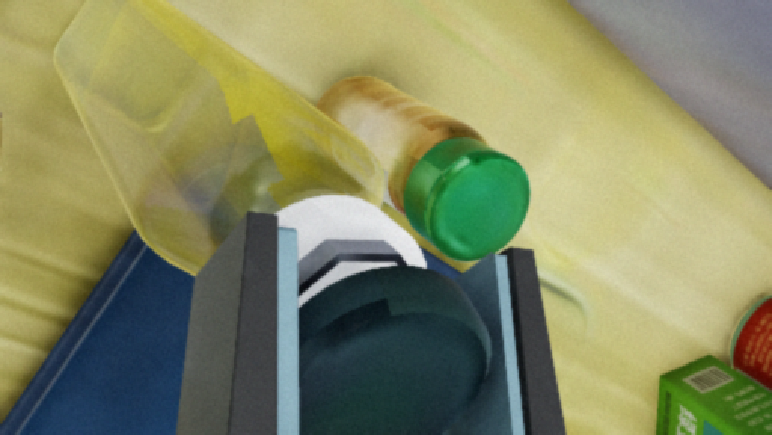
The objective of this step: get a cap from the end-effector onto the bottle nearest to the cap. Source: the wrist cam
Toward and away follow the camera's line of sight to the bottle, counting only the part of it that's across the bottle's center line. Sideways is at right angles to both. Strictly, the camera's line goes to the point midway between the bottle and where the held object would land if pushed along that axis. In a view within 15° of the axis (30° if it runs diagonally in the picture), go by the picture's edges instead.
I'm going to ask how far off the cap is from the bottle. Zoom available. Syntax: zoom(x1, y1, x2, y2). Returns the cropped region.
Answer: zoom(210, 85, 560, 435)
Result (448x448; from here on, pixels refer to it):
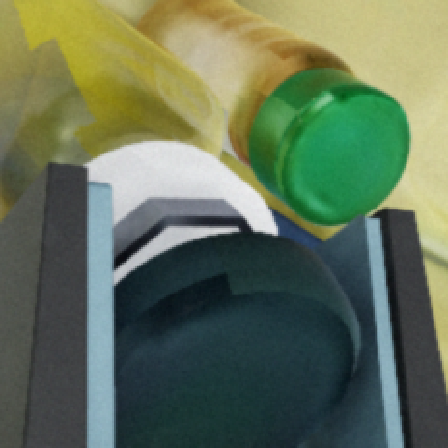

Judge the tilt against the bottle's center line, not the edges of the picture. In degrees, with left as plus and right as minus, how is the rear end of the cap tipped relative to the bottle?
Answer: +12°

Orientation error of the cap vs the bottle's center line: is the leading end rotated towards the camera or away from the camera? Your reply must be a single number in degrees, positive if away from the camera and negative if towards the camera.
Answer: -3

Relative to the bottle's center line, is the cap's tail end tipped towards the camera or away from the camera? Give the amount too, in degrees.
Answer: Away, 3°

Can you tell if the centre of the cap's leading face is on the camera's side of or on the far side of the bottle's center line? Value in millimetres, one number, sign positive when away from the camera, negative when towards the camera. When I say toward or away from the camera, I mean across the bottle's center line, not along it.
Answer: 0

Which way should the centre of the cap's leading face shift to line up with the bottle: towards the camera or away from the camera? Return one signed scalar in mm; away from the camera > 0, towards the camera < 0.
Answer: 0

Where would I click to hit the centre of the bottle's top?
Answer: (185, 310)

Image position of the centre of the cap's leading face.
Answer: (209, 339)

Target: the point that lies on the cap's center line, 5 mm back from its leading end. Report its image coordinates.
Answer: (221, 368)

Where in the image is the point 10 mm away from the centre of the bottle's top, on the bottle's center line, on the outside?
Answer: (220, 352)

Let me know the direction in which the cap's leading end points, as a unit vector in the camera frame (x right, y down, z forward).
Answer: [-0.29, -0.52, 0.80]

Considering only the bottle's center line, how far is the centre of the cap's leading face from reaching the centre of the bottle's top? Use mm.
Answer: 7 mm

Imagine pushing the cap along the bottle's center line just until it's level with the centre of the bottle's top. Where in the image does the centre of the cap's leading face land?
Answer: (185, 312)

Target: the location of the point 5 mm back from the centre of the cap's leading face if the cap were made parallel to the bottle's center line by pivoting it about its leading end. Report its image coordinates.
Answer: (227, 361)

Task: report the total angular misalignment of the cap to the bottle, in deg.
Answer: 12°
